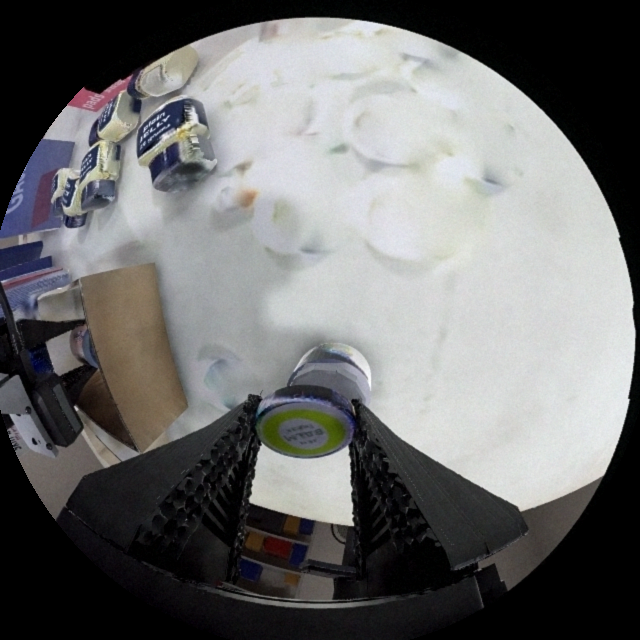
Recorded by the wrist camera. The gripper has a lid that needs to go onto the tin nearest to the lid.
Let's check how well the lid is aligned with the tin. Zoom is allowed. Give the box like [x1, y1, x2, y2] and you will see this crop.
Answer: [190, 310, 390, 510]
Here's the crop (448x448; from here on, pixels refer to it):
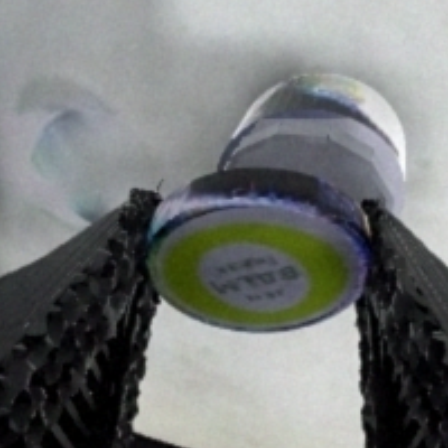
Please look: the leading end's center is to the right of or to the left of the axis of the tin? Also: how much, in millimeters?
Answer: 5.7 mm left
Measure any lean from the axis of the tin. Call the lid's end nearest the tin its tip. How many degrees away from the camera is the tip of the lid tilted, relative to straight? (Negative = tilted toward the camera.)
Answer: -4°
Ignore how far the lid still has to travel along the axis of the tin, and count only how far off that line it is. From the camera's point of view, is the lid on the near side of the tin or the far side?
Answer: The far side.
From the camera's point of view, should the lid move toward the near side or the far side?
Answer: Toward the near side.
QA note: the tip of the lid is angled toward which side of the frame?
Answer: Left
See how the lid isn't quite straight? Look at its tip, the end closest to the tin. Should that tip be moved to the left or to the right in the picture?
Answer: Right
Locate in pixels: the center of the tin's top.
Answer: (302, 211)
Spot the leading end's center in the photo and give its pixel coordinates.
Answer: (258, 249)
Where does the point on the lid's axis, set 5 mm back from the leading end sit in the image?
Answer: (256, 270)
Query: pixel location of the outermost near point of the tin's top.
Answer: (327, 137)
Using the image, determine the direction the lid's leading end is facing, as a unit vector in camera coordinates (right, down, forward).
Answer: [0.00, -0.42, 0.91]
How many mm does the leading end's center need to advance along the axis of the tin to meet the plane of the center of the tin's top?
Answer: 10.4 mm
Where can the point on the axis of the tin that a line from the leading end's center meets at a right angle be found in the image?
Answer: (292, 245)
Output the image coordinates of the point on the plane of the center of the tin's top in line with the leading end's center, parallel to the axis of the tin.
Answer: (270, 215)
